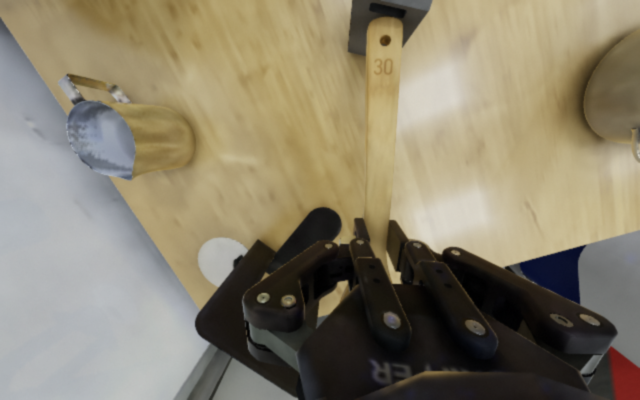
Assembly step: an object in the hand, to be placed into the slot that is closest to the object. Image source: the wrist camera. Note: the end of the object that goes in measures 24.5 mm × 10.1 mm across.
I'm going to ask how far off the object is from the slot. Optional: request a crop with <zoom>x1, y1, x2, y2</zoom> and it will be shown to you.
<zoom>320, 0, 470, 150</zoom>
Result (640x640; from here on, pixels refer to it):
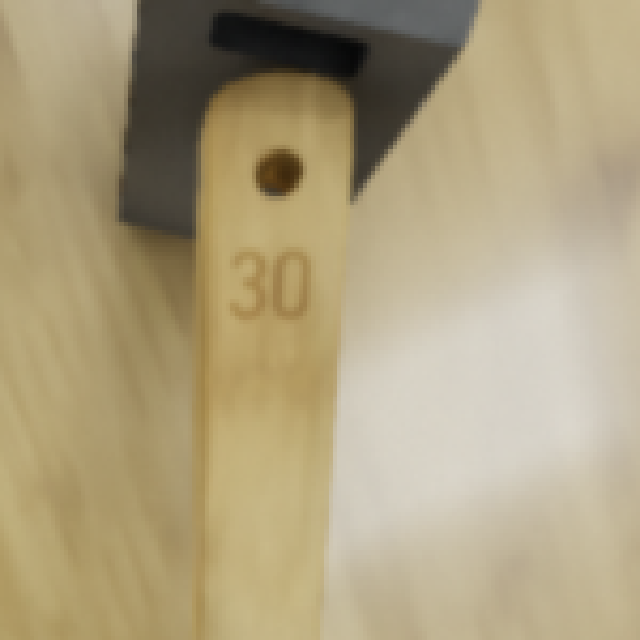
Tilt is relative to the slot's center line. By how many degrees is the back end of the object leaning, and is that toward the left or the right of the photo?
13°, toward the right.
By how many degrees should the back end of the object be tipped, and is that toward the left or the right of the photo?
13°, toward the left.
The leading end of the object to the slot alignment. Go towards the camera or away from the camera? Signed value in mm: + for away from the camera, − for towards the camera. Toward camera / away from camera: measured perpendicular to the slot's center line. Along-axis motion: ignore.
-7.5
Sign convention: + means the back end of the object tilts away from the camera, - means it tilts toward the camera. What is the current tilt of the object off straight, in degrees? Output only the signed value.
-12
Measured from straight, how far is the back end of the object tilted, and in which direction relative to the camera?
12°, toward the camera
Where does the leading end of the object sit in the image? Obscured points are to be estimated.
(276, 86)
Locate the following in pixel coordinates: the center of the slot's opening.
(287, 45)
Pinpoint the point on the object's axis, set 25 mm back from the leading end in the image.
(269, 240)
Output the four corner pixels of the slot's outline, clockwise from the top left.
(215, 8), (374, 44), (354, 79), (206, 46)
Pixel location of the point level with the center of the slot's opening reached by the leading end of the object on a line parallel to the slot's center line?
(281, 70)
